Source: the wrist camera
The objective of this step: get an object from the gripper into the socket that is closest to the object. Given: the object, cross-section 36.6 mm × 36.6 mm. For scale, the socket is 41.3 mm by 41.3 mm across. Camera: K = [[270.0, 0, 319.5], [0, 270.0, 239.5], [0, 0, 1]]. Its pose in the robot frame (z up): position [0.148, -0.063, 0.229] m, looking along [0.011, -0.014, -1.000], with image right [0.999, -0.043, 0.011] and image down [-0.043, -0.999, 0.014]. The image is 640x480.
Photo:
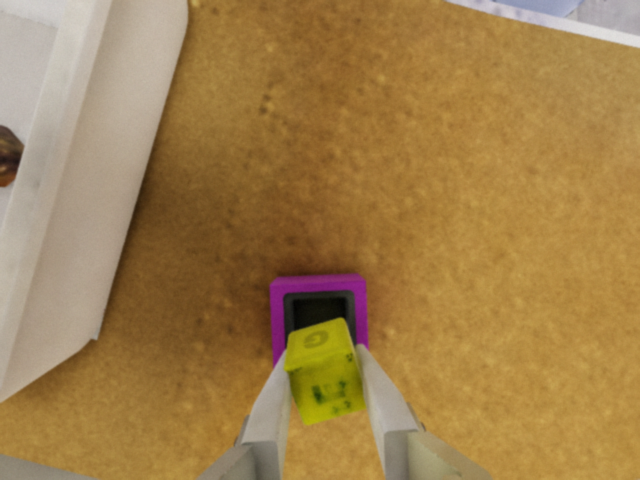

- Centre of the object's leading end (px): (324, 348)
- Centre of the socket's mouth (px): (320, 327)
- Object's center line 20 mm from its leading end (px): (325, 369)
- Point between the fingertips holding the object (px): (324, 360)
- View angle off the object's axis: 33°
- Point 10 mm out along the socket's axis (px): (320, 332)
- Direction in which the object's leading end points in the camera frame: [-0.03, -0.20, 0.98]
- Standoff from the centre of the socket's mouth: 19.4 mm
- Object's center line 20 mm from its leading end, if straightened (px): (325, 362)
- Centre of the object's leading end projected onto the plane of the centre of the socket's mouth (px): (323, 336)
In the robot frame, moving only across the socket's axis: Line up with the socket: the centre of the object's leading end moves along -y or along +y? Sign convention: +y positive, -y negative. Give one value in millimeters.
7.1
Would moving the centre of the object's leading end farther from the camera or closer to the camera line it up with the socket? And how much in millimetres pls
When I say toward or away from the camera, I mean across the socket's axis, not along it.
7.1 mm closer
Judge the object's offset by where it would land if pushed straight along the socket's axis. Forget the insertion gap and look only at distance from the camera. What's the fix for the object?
Move it toward the camera.
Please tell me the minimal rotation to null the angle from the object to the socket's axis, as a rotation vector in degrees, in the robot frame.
[-11, 0, 0]
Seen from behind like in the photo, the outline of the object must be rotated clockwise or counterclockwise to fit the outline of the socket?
clockwise
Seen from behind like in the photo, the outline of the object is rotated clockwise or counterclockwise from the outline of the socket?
counterclockwise
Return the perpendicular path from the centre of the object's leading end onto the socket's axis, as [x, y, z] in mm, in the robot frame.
[-2.0, 7.1, 0.0]
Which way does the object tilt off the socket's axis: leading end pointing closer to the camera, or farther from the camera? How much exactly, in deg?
11° closer
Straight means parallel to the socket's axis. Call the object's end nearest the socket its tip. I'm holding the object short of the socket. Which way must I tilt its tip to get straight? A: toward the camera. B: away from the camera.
B
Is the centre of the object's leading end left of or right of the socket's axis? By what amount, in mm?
2.0 mm right
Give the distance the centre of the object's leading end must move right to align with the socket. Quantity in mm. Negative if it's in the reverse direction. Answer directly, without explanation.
-2.0
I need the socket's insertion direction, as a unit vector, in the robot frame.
[0.00, 0.00, -1.00]
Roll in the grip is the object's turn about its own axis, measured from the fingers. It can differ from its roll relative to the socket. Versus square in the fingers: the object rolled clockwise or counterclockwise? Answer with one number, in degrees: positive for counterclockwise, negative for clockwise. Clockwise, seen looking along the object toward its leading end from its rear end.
14
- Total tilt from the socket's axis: 11°
